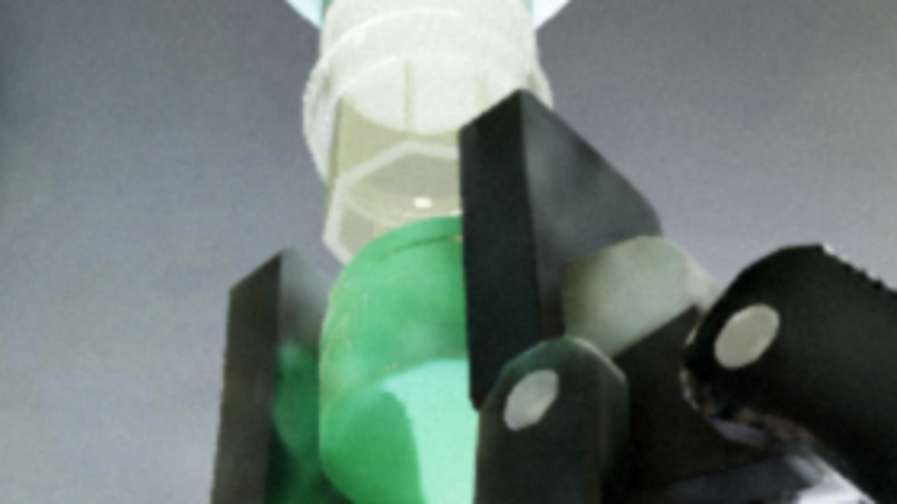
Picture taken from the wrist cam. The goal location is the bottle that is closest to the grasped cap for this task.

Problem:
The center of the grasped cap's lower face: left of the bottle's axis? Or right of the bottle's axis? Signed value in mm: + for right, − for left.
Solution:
3
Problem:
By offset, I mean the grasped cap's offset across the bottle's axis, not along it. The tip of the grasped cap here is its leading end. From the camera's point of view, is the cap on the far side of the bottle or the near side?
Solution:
The far side
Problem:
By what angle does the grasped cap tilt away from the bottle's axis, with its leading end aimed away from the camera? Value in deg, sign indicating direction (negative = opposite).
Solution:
0
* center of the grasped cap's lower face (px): (459, 317)
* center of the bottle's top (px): (428, 224)
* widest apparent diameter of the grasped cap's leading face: 264 px
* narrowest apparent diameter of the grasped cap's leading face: 198 px
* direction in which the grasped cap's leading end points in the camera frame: [0.00, -0.60, 0.80]
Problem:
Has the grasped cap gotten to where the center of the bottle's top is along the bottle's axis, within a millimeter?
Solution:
no
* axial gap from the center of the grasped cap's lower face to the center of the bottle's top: 9 mm
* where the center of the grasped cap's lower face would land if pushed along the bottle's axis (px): (457, 258)
